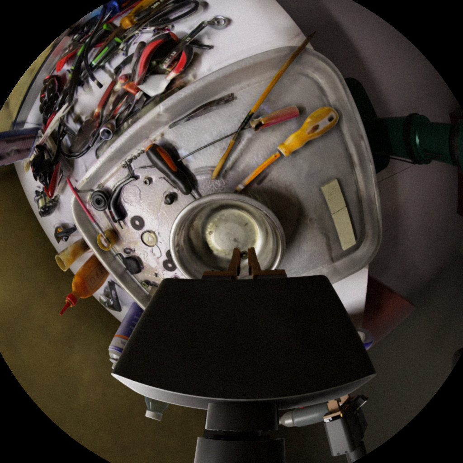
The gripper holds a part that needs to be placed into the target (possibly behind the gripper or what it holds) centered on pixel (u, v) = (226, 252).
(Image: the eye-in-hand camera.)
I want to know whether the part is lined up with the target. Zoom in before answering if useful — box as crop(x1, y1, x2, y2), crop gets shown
crop(120, 100, 380, 360)
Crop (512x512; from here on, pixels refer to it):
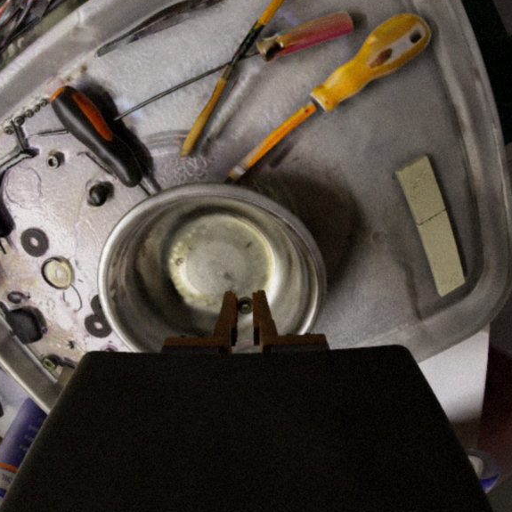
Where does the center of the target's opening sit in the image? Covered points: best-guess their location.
[209, 300]
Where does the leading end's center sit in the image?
[245, 303]
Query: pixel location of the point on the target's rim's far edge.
[209, 378]
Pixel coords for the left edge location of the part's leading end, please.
[236, 303]
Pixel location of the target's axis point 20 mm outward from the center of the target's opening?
[207, 320]
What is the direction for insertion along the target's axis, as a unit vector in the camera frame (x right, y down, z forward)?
[0.04, -0.44, 0.90]
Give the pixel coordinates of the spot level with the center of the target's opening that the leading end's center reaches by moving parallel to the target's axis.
[245, 301]
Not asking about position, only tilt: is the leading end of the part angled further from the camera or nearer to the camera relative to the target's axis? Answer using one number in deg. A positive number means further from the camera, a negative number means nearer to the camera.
+1.2
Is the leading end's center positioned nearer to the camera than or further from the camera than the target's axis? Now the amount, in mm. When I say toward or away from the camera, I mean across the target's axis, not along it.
Nearer, 0.8 mm
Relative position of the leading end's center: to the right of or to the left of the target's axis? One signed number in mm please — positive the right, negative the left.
+21.1
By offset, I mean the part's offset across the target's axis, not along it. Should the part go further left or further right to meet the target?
left
